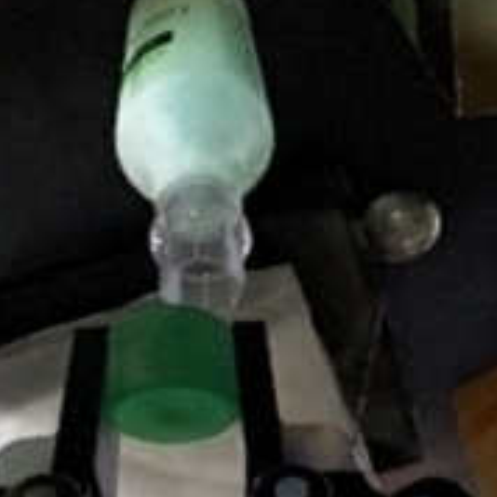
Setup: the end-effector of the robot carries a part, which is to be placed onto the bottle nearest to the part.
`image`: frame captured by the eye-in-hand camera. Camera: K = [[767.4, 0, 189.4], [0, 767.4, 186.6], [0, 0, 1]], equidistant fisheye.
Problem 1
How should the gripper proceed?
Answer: Swing the part's rear end 9.9° closer to the camera, pivoting on its leading end. Shift the part 6.9 mm right and 12.9 mm farther from the camera. Then guide it straight on.
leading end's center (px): (171, 337)
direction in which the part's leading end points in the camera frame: [-0.03, -0.71, 0.71]
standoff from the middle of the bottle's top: 27.7 mm
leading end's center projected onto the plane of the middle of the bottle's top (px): (170, 247)
